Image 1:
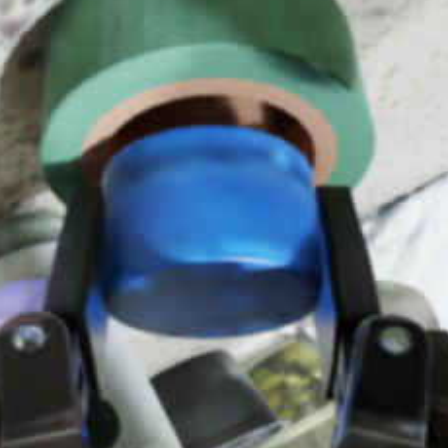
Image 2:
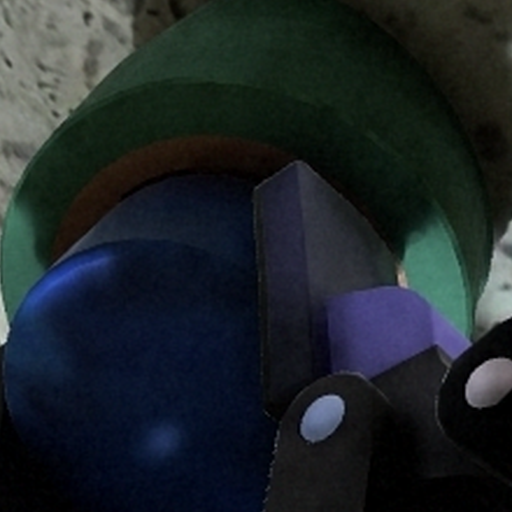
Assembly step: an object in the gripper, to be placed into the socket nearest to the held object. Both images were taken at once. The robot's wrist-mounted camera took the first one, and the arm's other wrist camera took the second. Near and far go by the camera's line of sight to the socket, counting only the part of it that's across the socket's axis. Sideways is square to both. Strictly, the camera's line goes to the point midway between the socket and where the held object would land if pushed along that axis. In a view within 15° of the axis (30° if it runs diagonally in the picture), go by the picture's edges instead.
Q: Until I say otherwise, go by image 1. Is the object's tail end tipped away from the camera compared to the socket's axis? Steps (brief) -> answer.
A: Leading end at (206, 179)
20 mm back along its center line: (210, 273)
If it were straight, that would be at (212, 268)
The difference has a component of 4.9 px away from the camera
At about 2.52 px/mm, that's 4.9 / 2.52 = 1.9 mm
Its tail end leans asin(1.9 / 20) = 5° that way, so its leading end points towards the camera
Final answer: Yes

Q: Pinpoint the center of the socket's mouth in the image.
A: (208, 165)

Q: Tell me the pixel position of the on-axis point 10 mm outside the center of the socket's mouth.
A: (211, 207)

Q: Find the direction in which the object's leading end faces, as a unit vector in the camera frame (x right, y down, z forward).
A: [0.00, -0.91, 0.41]

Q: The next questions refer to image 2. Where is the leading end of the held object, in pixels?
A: (222, 317)

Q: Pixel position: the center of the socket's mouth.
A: (226, 310)

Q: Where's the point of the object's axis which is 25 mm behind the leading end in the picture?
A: (165, 399)

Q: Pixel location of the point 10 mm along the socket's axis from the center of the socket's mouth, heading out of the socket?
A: (209, 346)

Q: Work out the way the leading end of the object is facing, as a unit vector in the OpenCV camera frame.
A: [0.27, -0.40, 0.88]

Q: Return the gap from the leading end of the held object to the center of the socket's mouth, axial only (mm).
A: 3.1 mm

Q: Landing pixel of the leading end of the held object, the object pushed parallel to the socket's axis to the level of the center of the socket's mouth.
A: (228, 306)

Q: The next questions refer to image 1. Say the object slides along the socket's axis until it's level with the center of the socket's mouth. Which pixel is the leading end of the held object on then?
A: (206, 166)
